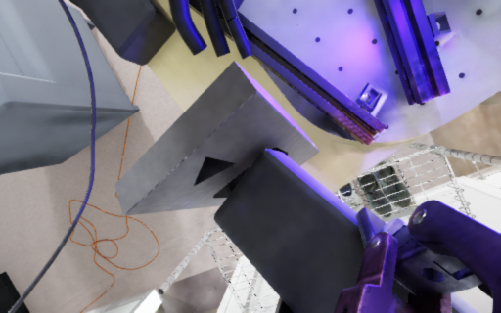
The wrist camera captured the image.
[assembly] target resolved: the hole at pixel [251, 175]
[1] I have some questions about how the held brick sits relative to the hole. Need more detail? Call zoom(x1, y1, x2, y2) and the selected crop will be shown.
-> zoom(140, 23, 430, 313)
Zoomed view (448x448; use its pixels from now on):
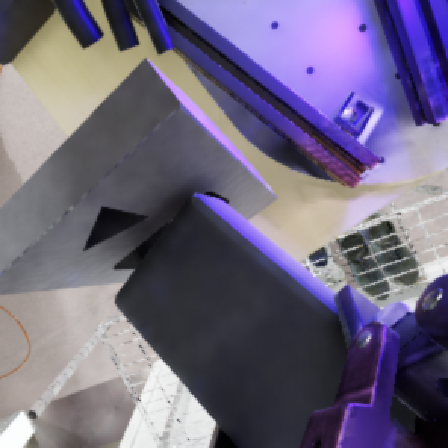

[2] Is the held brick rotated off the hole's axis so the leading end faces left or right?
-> Left

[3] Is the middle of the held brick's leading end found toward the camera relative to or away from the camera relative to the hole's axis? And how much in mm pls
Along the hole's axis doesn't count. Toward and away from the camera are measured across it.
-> Unclear from this view: somewhere between 22.0 mm toward and 11.0 mm toward. I'd look again from closer, or from another side.

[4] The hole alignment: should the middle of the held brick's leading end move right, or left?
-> Right

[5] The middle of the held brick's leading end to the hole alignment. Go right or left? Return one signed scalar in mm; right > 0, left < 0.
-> +6.3

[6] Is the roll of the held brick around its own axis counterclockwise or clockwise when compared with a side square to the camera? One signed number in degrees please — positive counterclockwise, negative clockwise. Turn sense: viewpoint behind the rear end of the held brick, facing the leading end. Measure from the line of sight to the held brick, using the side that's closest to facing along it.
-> +21

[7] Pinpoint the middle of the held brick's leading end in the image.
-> (163, 245)

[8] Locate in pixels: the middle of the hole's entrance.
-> (172, 234)

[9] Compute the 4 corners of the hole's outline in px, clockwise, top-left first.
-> (108, 270), (208, 189), (231, 201), (145, 268)

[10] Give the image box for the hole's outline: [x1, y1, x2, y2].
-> [108, 189, 231, 270]

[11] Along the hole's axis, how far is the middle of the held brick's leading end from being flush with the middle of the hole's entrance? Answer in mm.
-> 8.4 mm

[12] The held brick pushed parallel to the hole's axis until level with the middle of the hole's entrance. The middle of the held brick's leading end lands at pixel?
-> (155, 230)

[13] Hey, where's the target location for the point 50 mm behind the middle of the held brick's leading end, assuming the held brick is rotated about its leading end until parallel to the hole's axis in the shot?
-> (222, 344)
